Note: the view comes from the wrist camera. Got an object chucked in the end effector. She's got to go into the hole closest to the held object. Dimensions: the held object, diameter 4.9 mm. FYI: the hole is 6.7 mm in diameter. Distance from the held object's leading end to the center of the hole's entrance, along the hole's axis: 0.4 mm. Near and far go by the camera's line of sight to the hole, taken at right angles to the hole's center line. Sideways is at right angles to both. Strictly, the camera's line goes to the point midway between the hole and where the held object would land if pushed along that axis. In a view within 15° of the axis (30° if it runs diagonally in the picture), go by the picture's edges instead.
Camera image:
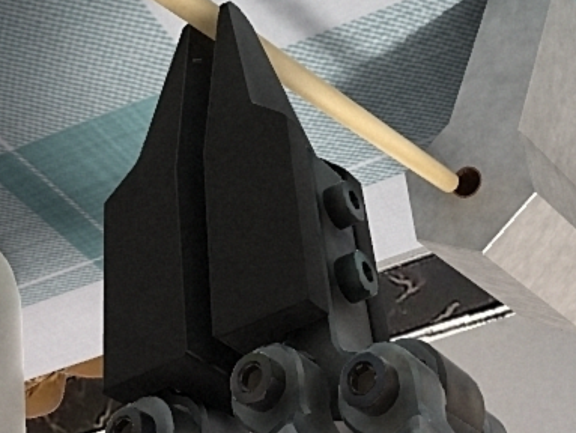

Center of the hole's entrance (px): [466, 182]
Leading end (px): [449, 182]
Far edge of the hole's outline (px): [456, 174]
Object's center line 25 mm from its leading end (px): [405, 152]
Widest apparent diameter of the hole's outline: 30 px
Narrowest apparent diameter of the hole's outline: 24 px
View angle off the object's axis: 26 deg
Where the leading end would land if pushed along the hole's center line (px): [450, 182]
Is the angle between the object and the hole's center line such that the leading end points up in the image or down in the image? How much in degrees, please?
2 deg up
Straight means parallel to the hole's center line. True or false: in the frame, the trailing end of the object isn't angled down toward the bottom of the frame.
False
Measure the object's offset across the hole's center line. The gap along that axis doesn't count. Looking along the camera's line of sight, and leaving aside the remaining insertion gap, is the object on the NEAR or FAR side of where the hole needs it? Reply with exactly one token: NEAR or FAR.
FAR
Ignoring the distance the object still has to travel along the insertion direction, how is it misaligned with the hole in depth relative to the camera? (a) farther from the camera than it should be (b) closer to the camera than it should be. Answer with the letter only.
a
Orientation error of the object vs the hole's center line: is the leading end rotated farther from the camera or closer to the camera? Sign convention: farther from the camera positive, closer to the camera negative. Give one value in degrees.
11
